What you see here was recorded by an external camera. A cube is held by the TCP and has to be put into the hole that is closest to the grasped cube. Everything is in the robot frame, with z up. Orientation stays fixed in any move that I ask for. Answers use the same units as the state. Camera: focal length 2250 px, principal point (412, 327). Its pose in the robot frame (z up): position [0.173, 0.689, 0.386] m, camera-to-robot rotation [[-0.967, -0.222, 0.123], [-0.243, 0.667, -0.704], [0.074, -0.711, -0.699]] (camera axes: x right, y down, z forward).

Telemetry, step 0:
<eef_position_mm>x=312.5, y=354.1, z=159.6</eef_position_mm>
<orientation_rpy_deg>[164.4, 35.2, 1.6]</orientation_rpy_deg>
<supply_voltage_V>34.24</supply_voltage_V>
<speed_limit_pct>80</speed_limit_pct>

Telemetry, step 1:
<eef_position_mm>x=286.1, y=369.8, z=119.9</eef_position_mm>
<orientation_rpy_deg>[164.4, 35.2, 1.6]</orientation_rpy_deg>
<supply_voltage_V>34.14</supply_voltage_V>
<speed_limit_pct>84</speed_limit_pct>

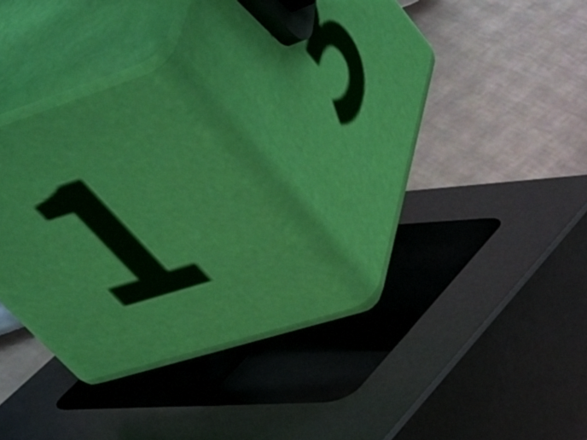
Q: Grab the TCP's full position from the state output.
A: x=286.1, y=369.8, z=119.9

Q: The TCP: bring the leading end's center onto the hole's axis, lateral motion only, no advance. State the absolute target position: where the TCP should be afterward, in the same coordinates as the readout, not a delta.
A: x=289.4, y=370.8, z=118.5
